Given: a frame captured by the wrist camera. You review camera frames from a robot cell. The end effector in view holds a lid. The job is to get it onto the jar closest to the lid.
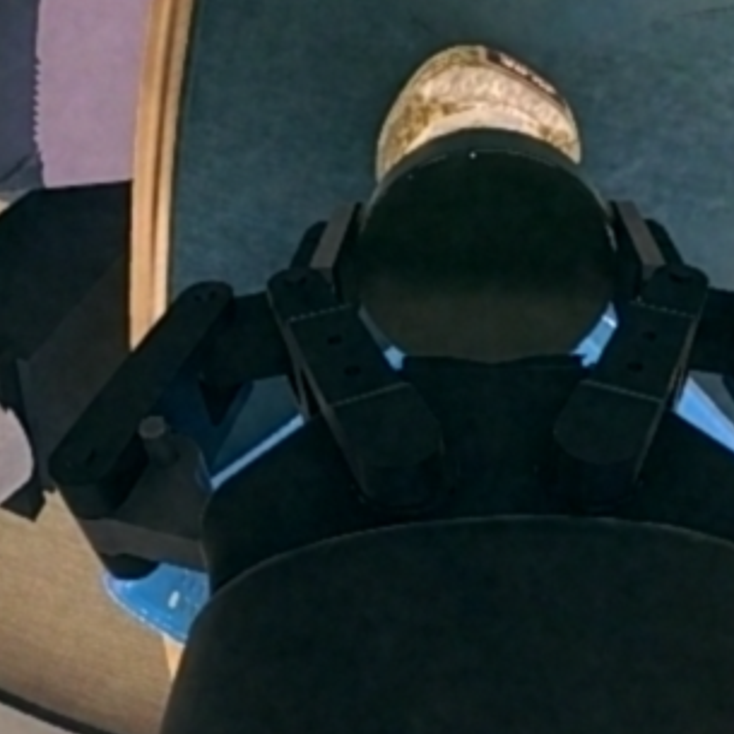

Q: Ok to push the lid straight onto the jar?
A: No. Move the lid 7.5 mm further from the camera. Then push it straight on.
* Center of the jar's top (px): (480, 203)
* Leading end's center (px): (485, 243)
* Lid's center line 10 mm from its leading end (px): (486, 261)
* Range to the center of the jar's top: 21.5 cm
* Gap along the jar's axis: 43.9 mm
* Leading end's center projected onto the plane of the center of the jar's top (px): (481, 182)
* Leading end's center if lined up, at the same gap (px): (484, 268)
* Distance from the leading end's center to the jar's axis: 7.5 mm
